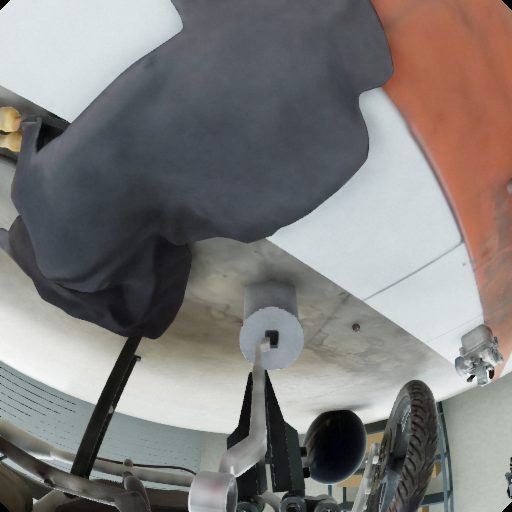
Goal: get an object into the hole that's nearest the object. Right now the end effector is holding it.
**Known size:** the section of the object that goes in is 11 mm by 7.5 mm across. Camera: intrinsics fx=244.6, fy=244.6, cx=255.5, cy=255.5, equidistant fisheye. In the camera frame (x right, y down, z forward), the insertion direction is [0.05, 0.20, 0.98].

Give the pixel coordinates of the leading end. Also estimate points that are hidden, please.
[265, 342]
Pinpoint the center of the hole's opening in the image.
[271, 339]
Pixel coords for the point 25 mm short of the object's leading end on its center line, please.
[266, 350]
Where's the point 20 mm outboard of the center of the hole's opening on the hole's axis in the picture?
[272, 343]
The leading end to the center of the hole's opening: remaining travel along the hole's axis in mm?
Unclear when looking along the axis: about 0 to 12 mm. A side view would settle it.
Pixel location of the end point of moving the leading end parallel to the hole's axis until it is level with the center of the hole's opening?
[265, 342]
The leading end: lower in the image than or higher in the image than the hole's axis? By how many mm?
3 mm lower
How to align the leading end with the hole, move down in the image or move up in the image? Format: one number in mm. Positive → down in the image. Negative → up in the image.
-3
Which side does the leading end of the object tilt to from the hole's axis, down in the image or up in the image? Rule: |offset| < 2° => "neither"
up
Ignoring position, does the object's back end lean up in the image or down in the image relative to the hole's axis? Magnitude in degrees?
3.1° down
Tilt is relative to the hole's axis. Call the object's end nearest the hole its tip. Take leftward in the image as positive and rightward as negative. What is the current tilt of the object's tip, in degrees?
1.6°
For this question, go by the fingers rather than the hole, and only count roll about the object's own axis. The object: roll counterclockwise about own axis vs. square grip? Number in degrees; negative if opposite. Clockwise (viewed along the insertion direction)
-5.5
